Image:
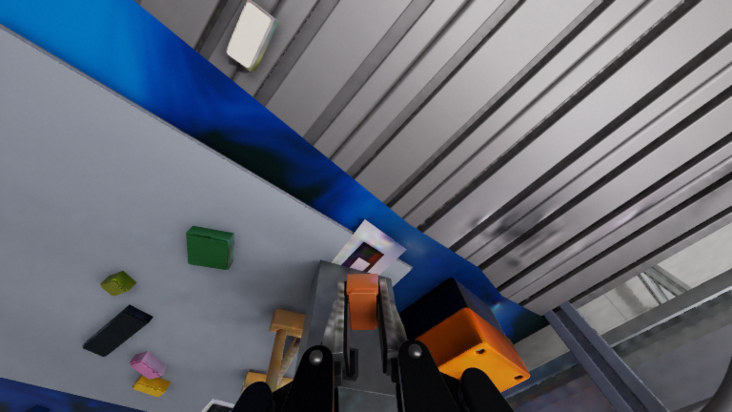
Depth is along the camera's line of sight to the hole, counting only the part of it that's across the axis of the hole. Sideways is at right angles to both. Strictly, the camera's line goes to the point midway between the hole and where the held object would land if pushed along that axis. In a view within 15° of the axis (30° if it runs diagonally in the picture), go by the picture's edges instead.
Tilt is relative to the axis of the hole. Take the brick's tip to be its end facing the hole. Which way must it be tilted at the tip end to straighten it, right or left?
left
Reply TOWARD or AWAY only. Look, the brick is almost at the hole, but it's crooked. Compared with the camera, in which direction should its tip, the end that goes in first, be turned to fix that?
TOWARD
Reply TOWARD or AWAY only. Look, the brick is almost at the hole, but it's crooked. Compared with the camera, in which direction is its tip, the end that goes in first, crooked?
AWAY
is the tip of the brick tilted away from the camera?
yes
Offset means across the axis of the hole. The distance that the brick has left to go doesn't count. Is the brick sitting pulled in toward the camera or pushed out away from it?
Pushed out away from the camera, 2.2 mm.
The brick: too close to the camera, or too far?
Too far
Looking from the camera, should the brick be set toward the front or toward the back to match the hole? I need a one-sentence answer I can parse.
It should be set toward the front.
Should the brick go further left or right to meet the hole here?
left
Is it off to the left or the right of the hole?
right
